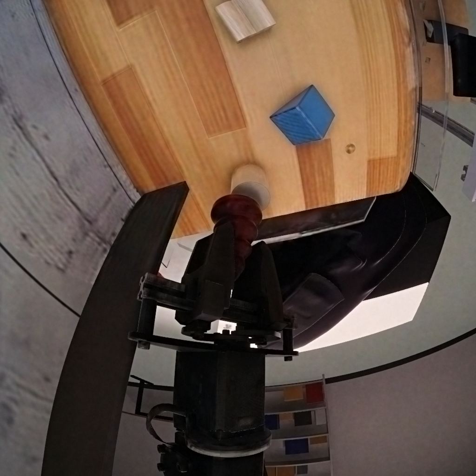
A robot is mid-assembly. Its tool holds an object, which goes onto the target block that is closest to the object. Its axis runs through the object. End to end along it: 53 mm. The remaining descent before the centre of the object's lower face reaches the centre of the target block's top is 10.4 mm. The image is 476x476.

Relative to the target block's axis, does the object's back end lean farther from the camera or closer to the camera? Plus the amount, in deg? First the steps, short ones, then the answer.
If it were straight, the object would be seen about 37° from end-on
It's seen about 52° from end-on
Its back end leans 52 - 37 = 15° farther from the camera, so its leading end points closer to the camera
Final answer: Farther, 15°
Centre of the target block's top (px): (250, 199)
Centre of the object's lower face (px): (236, 207)
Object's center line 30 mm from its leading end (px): (234, 246)
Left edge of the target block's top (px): (230, 199)
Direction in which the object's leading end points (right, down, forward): [0.04, -0.86, 0.51]
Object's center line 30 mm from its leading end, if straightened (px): (236, 238)
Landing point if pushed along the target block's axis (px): (237, 198)
